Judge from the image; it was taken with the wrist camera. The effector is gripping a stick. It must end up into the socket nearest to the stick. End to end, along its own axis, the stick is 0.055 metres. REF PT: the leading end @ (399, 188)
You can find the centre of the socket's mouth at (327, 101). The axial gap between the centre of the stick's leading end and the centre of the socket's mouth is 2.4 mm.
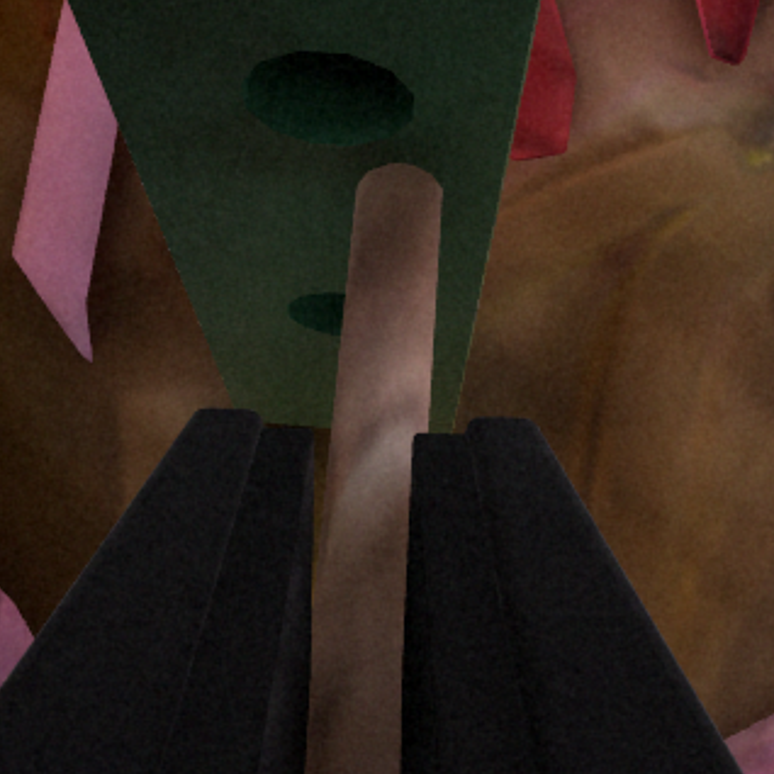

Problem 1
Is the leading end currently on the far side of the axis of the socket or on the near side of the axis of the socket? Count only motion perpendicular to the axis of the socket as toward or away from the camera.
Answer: Far side
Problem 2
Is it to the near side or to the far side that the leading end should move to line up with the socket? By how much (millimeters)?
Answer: 7.8 mm to the near side
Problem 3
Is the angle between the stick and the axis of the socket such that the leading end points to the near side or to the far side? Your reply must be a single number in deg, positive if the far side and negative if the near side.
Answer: 15.5
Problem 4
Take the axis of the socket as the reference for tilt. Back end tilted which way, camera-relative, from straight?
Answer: Toward the camera.
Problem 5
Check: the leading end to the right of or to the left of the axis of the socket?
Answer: Right
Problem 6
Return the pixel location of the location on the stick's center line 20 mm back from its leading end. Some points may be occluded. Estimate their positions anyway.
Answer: (382, 399)
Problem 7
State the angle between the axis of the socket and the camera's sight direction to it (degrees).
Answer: 59.8
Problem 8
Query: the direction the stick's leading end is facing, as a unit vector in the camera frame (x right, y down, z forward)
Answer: [0.09, -0.87, 0.49]
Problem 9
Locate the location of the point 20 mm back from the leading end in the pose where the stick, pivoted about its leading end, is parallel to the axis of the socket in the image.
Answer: (376, 429)
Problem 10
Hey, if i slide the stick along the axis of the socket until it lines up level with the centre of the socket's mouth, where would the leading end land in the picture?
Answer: (402, 160)
